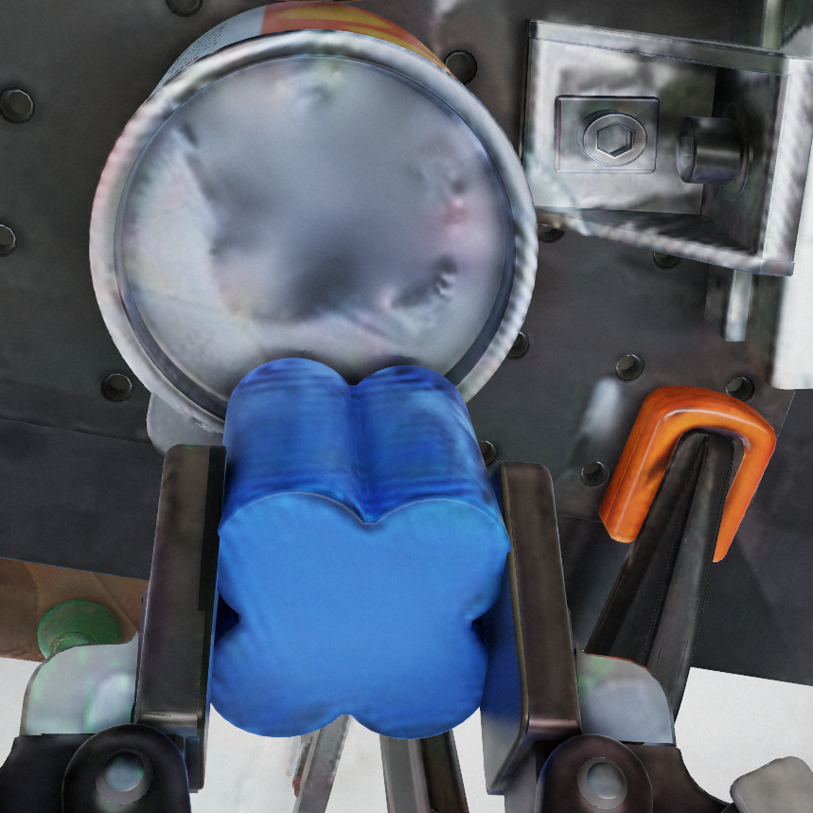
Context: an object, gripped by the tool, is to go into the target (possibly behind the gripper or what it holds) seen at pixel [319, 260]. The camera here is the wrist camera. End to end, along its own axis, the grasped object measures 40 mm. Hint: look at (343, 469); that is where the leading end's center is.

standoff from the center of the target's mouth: 1.2 mm
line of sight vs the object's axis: 28.5 degrees
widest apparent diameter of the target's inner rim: 398 px
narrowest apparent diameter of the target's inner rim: 380 px
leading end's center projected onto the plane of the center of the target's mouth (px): (343, 465)
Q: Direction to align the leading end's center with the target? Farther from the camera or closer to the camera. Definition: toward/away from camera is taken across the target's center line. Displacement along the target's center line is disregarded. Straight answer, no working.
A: closer
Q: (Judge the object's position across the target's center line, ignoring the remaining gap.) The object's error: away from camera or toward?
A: Away from the camera.
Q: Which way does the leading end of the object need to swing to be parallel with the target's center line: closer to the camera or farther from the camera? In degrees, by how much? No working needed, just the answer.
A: farther, 0.7 degrees
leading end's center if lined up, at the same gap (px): (319, 262)
